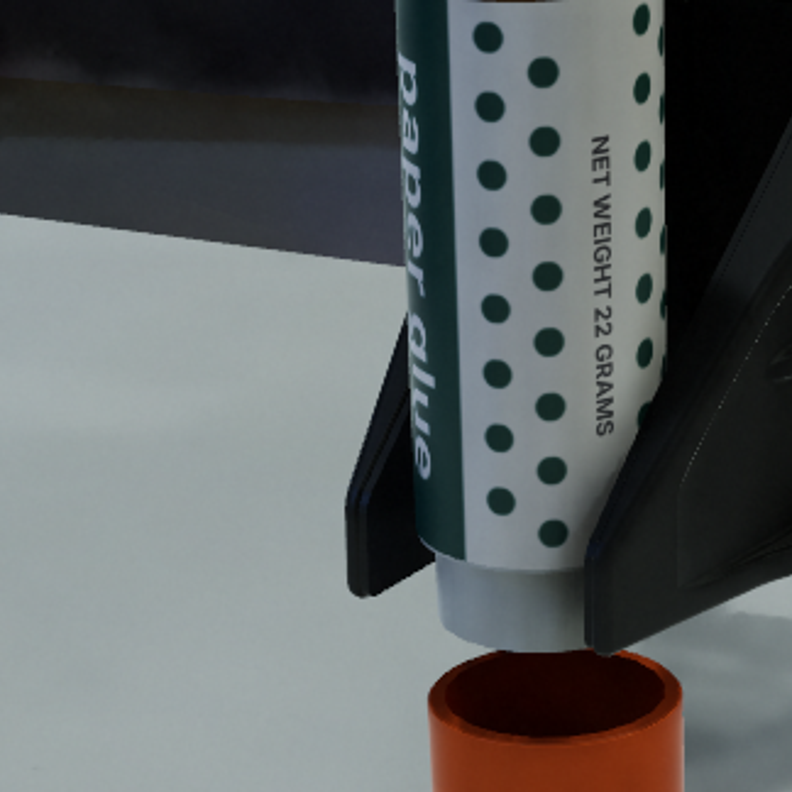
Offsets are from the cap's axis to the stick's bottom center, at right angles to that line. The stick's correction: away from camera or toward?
Away from the camera.
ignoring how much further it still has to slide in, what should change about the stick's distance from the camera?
make it farther
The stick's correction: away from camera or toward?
Away from the camera.
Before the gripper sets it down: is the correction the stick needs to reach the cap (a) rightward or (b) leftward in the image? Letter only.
a
